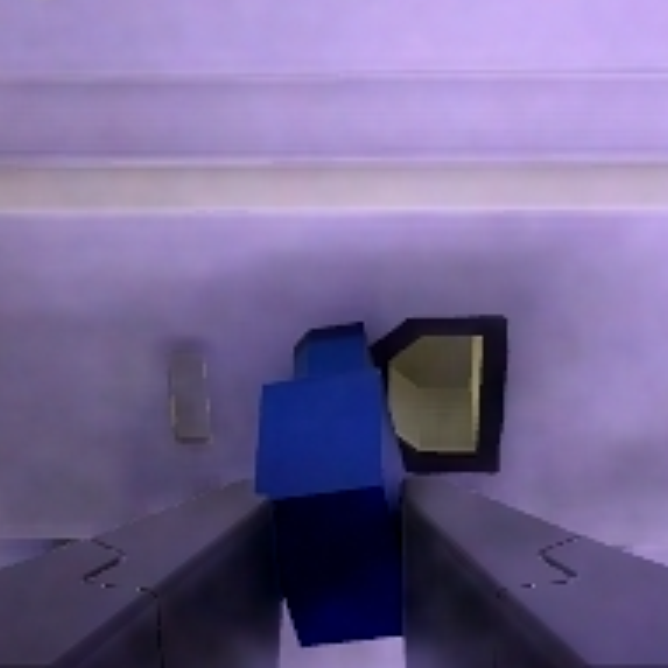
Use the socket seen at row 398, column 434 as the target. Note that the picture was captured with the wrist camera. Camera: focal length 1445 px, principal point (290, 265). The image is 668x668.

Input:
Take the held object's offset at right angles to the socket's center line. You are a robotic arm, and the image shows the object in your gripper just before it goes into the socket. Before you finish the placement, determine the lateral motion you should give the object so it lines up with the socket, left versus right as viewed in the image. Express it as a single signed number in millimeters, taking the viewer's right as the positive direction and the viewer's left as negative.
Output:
+10.2 mm
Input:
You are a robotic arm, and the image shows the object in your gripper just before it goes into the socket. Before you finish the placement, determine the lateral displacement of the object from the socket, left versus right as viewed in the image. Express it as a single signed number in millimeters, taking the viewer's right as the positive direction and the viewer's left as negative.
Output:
-10.2 mm
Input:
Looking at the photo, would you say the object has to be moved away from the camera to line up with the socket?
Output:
Yes
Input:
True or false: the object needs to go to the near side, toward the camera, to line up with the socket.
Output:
False
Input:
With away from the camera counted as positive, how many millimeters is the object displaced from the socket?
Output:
-3.2 mm
